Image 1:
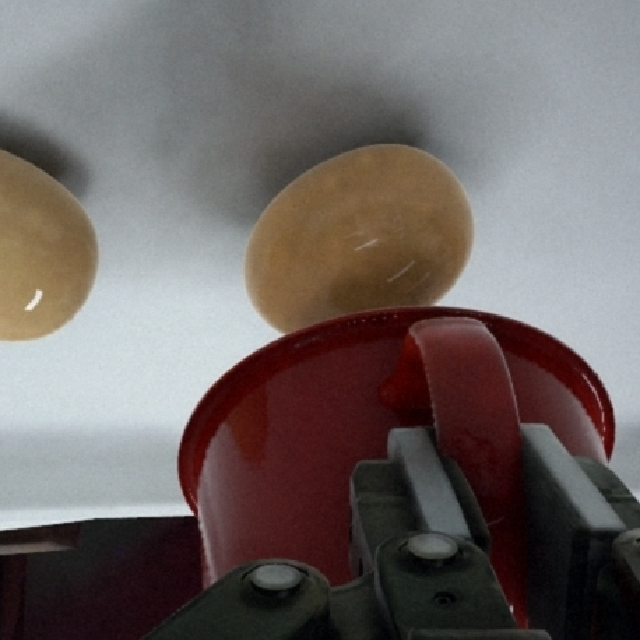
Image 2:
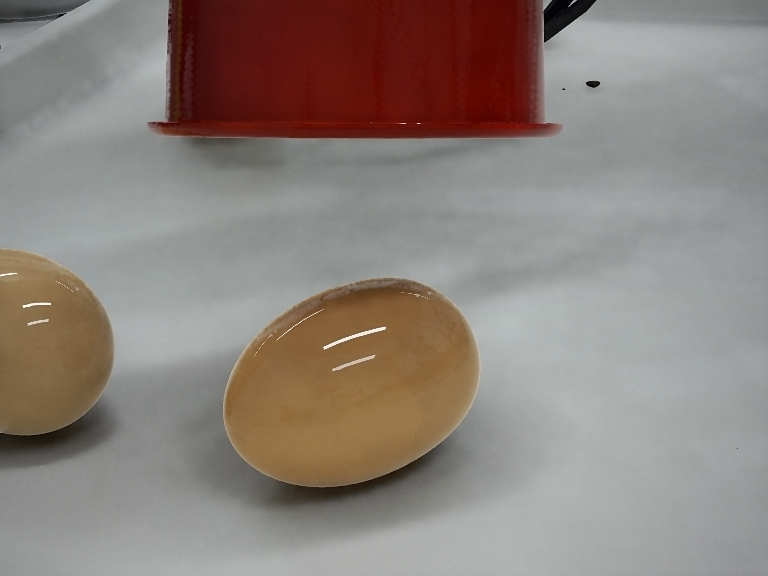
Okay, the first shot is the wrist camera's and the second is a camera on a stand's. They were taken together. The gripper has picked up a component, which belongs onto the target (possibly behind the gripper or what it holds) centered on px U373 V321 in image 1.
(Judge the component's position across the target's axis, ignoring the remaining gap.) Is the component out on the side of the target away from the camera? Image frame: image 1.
No
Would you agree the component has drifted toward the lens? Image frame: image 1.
Yes
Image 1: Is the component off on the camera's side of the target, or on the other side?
the camera's side
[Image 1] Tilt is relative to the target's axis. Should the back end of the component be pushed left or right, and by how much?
Left, 2°
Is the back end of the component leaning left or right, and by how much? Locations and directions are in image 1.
Right, 2°
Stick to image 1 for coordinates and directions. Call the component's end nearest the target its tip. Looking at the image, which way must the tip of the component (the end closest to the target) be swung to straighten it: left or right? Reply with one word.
right
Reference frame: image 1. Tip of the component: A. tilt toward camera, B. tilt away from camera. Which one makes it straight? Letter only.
A
